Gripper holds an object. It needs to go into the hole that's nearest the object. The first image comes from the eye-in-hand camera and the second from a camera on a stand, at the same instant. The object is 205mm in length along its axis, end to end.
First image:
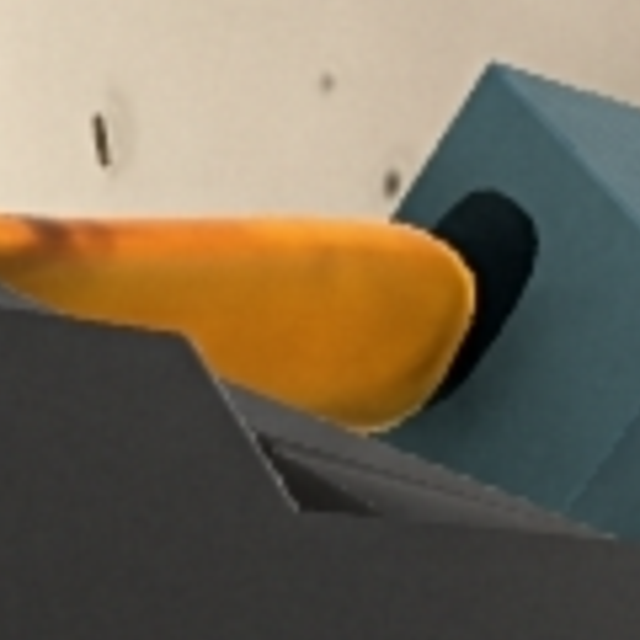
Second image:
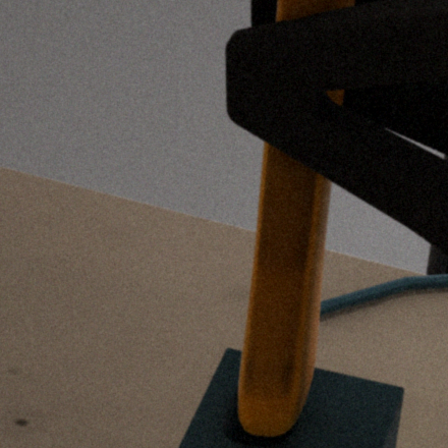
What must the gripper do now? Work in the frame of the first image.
Tilt the object's tail end 5° toward the top of the picture, pivoting on its leading end. Shift the object 3.2 mm toward the top of the picture. Then push it straight in.
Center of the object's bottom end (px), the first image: (435, 336)
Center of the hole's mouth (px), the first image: (452, 299)
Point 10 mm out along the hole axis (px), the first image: (364, 281)
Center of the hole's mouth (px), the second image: (263, 412)
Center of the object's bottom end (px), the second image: (270, 417)
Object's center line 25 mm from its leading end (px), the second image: (283, 304)
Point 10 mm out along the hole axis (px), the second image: (268, 365)
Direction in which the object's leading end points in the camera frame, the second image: [-0.10, 0.73, 0.67]
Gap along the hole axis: 1.3 mm
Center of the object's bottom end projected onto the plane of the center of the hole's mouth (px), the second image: (270, 423)
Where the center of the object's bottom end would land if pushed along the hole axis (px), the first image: (446, 338)
